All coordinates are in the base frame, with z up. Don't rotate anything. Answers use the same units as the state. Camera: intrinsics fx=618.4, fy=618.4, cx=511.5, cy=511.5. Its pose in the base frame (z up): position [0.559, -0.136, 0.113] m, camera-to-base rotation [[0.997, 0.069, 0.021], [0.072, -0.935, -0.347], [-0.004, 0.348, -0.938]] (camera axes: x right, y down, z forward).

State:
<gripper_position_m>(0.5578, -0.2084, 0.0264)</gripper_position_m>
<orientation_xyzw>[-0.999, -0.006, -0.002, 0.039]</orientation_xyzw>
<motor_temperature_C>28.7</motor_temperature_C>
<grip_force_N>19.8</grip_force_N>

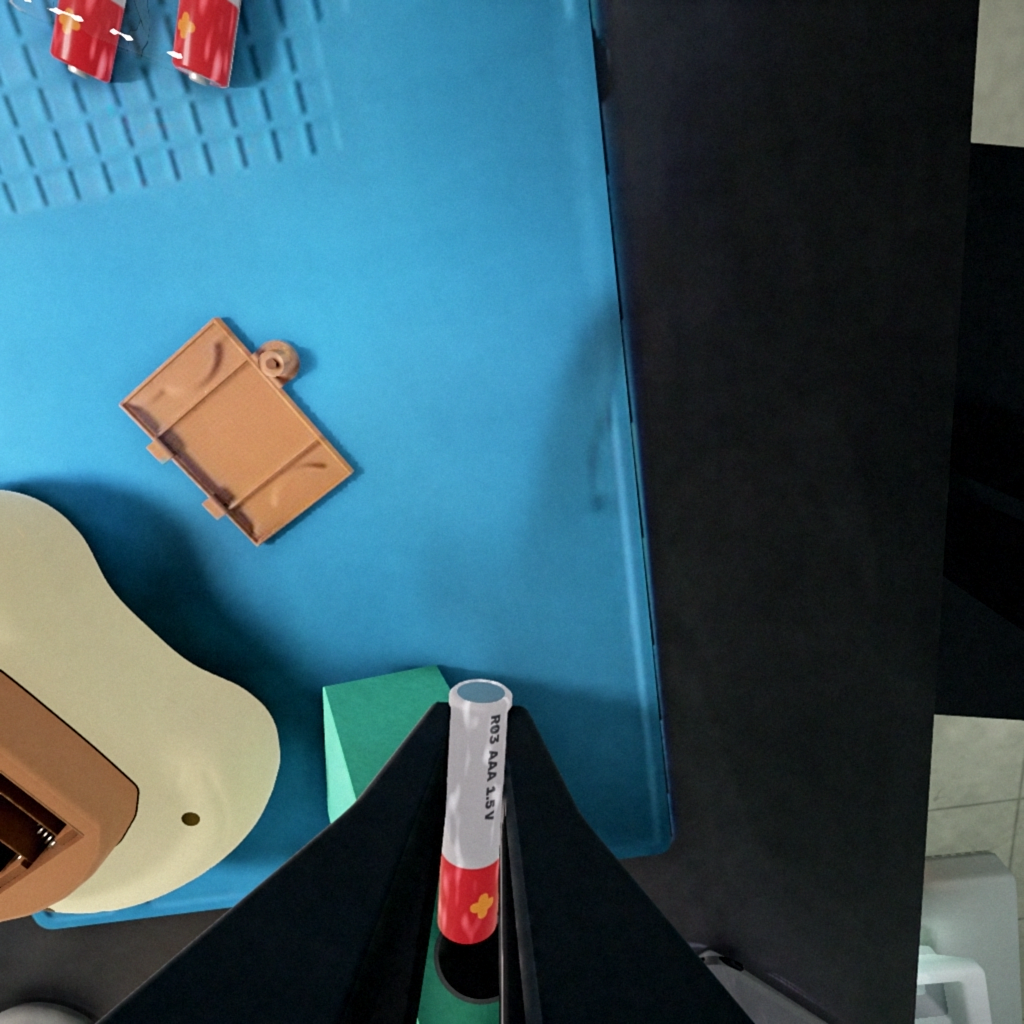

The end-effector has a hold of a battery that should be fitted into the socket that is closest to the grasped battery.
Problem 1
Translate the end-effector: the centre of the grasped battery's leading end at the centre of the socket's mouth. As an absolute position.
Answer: (0.5606, -0.2105, 0.0293)
